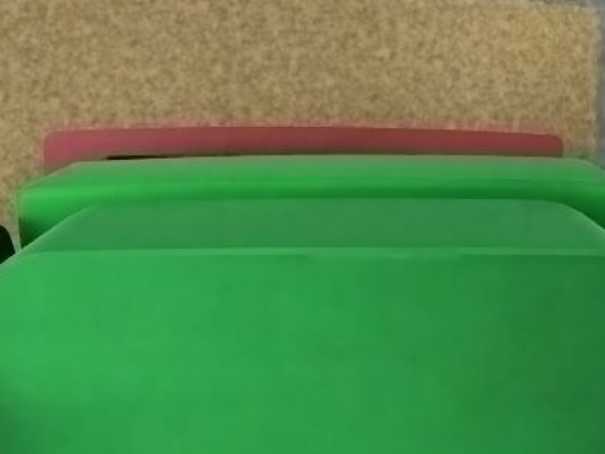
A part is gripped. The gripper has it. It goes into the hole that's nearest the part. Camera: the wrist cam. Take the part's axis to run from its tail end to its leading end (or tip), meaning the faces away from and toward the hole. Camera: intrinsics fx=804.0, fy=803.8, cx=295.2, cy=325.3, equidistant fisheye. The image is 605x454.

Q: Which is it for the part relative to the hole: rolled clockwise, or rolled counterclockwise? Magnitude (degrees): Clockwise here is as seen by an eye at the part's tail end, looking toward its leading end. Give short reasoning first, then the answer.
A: Across its leading end, its midline runs from (78, 284) to (578, 283)
Matched to the hole, that would run from (78, 277) to (578, 290)
So it's rolled about 2° counterclockwise
So: Counterclockwise, 2 degrees
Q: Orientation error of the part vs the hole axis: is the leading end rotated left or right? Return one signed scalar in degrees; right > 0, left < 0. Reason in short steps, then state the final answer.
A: Leading end at (328, 282)
30 mm back along its center line: (324, 379)
If it were straight, that would be at (390, 356)
The difference has a component of 63.5 px left
At about 11.09 px/mm, that's 63.5 / 11.09 = 5.7 mm
Its tail end leans asin(5.7 / 30) = 11° that way, so its leading end points right
So: +11
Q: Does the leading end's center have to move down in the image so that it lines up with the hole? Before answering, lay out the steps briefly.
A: Leading end at (328, 282), hole at (315, 262)
Gap along the axis ≈ 23.2 mm
Pushed straight in, it lands at (299, 249)
Its miss has a component of 13.6 px up in the image
Scale that way ≈ 6.47 px/mm
Offset = 13.6 / 6.47 = 2.1 mm
So: Yes
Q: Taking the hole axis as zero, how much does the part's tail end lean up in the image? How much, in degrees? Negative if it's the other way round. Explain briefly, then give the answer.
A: Leading end at (328, 282)
30 mm back along its center line: (324, 379)
If it were straight, that would be at (390, 356)
The difference has a component of 22.6 px down in the image
At about 10.75 px/mm, that's 22.6 / 10.75 = 2.1 mm
Its tail end leans asin(2.1 / 30) = 4° that way, so its leading end points up in the image
So: -4
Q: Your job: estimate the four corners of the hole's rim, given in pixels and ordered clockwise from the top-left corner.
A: (96, 156), (519, 157), (506, 357), (105, 373)
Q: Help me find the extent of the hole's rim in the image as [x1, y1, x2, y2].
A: [96, 156, 519, 373]
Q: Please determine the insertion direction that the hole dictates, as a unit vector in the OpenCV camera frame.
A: [-0.14, -0.27, 0.95]
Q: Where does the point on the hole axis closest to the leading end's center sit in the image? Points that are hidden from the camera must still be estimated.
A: (347, 298)
